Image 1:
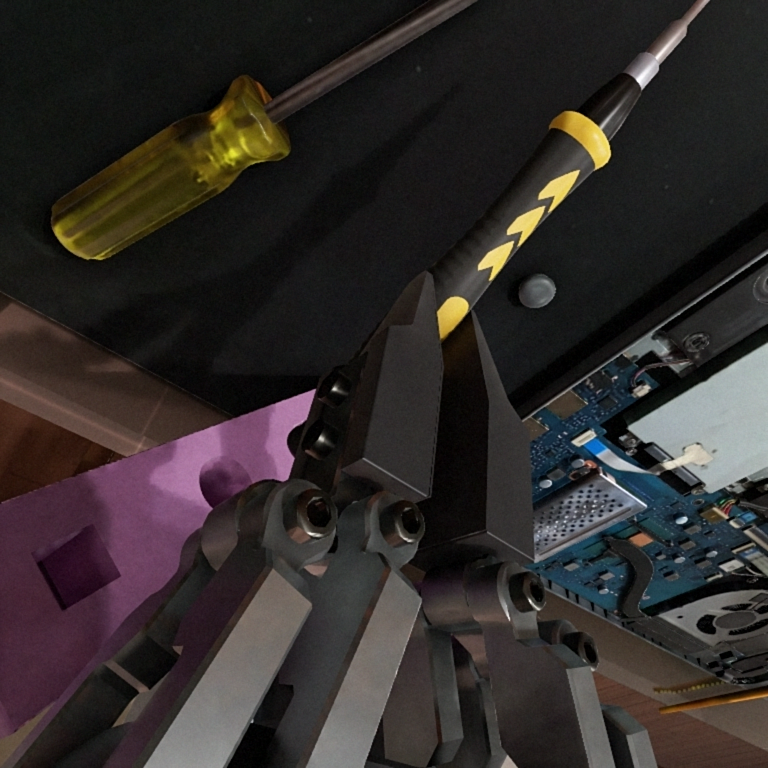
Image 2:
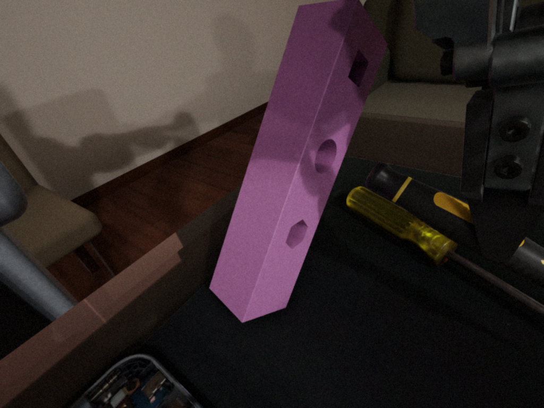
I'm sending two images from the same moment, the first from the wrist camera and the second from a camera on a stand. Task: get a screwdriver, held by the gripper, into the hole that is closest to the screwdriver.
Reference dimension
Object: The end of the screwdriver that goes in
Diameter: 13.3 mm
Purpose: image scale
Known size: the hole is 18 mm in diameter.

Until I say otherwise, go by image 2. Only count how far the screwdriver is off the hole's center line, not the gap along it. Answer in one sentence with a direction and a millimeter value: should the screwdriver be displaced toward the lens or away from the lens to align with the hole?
It should be displaced 4 mm away from the lens.

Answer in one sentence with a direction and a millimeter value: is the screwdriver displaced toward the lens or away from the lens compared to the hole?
It is displaced 4 mm toward the lens.

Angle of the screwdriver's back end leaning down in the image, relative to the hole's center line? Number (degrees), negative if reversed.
12

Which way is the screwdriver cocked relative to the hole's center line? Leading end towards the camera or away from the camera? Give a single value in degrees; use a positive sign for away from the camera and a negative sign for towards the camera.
-16

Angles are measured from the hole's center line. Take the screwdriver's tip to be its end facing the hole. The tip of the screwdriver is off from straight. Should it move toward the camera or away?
away
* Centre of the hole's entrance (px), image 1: (227, 485)
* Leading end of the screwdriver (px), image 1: (302, 455)
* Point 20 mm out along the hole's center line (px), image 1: (274, 455)
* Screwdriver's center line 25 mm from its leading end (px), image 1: (364, 385)
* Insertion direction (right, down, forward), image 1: [-0.76, 0.48, 0.44]
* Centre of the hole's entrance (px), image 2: (326, 156)
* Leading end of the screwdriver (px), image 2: (371, 172)
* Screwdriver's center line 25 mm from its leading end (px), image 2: (426, 203)
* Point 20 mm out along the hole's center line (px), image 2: (360, 167)
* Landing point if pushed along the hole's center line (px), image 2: (321, 156)
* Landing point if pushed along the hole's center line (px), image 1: (236, 496)

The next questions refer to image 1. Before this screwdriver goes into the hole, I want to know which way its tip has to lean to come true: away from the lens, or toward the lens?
Away from the lens

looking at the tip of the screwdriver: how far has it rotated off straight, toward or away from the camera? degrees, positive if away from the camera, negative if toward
-12°
